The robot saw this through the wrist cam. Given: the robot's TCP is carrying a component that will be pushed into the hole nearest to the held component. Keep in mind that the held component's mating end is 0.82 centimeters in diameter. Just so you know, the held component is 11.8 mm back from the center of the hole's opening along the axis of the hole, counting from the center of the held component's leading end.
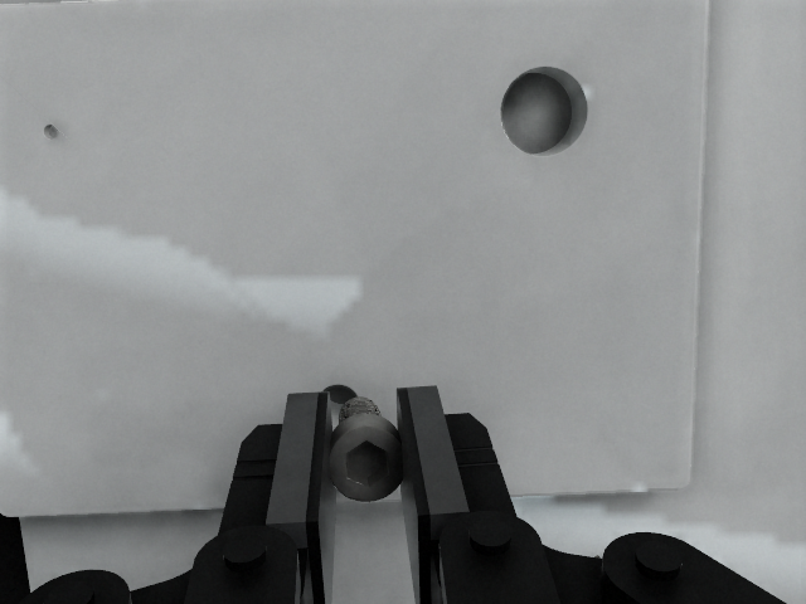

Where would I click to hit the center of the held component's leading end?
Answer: [359, 417]
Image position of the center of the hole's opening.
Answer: [337, 405]
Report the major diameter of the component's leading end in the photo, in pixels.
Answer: 43 px
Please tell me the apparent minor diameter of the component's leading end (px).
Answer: 40 px
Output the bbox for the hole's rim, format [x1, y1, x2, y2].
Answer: [316, 385, 359, 426]
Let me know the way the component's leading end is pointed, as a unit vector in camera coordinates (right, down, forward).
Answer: [-0.10, -0.13, 0.99]
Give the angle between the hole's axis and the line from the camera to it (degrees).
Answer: 20°
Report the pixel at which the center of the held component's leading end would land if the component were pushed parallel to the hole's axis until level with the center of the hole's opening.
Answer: [362, 397]
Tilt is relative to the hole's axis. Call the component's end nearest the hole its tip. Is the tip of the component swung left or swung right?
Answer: It's swung left.
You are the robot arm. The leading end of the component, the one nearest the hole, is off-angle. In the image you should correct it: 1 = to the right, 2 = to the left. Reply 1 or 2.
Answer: 1
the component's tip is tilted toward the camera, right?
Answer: no
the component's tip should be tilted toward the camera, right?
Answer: yes
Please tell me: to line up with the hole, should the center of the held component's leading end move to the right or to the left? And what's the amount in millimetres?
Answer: Left, 5 mm
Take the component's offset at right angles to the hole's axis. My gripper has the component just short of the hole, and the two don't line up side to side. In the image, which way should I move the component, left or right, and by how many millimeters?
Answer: Left, 5 mm
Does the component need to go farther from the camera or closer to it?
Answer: Farther from the camera, by 3 mm.
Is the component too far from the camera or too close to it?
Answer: Too close to the camera, by 3 mm.
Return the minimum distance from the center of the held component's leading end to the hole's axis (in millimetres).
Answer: 5 mm
